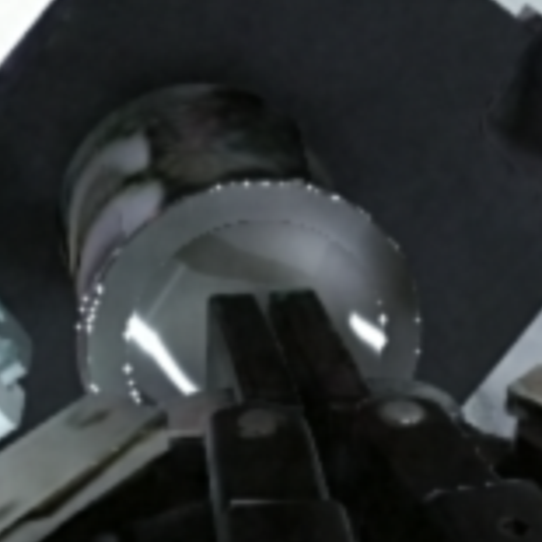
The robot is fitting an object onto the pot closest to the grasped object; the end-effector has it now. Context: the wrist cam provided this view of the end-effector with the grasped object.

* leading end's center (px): [255, 342]
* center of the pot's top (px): [232, 346]
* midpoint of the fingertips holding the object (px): [261, 350]
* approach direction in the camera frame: [0.08, -0.41, 0.91]
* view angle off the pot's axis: 28 degrees
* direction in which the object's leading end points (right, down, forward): [0.08, -0.34, 0.94]
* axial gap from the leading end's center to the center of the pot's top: 13.2 mm
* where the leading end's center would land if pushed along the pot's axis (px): [245, 308]
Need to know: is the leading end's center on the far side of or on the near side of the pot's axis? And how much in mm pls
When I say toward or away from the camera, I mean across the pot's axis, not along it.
near side, 6.5 mm
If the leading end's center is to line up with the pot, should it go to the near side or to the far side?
far side
